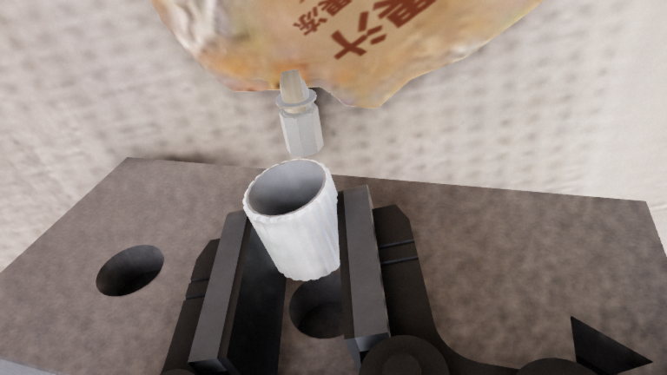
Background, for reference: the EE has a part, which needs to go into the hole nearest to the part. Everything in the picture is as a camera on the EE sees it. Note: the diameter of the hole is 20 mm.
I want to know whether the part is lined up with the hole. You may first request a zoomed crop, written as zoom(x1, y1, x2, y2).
zoom(180, 115, 440, 375)
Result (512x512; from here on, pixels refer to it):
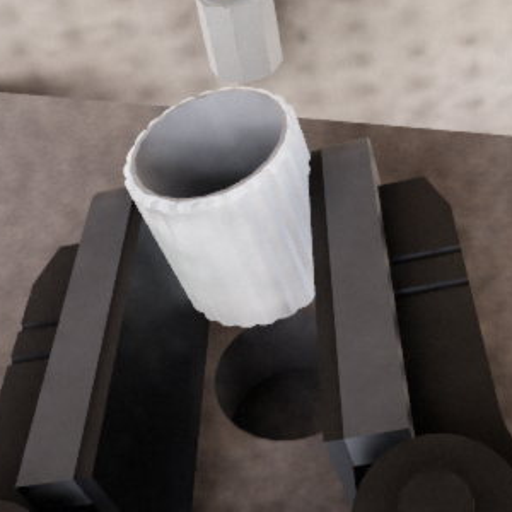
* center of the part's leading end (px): (265, 268)
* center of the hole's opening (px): (289, 372)
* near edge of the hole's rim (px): (303, 438)
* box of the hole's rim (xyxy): [214, 313, 364, 440]
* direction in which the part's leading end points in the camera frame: [0.26, 0.73, 0.64]
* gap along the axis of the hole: 20 mm
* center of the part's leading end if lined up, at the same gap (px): (268, 269)
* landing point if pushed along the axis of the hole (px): (287, 370)
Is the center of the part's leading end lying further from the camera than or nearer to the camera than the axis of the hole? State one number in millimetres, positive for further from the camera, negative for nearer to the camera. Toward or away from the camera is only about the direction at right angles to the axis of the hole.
0
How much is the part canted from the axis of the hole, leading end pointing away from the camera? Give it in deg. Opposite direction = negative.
1
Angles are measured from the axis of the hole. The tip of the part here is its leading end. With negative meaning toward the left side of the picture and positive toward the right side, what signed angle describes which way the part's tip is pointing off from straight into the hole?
+9°
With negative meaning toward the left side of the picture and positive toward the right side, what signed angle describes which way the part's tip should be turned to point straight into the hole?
-9°
